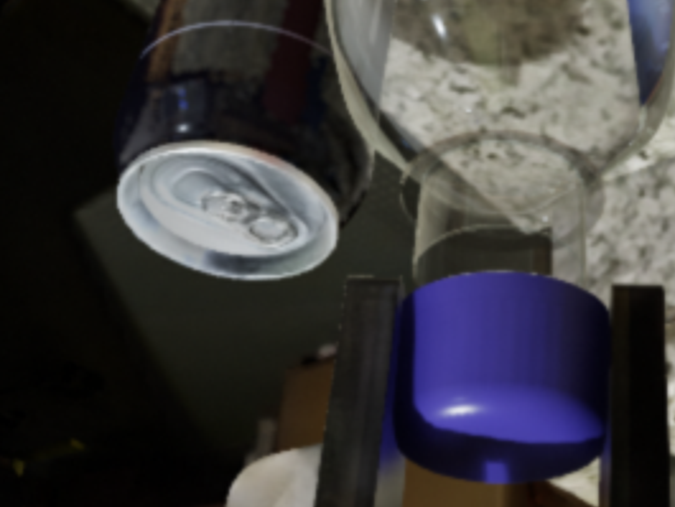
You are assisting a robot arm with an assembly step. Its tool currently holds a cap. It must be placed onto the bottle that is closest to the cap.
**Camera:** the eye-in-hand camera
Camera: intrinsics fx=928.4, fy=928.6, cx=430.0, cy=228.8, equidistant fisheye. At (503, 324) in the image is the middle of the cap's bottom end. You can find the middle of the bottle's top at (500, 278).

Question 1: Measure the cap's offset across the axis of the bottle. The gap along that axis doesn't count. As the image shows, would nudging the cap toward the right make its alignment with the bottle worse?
Yes
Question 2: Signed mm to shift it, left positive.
1 mm
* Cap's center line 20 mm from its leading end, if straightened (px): (497, 455)
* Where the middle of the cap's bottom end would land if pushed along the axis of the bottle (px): (504, 284)
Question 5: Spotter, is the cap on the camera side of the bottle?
No
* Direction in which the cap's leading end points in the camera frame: [0.06, -0.84, 0.55]
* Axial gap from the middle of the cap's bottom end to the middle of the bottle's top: 7 mm
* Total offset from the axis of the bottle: 2 mm
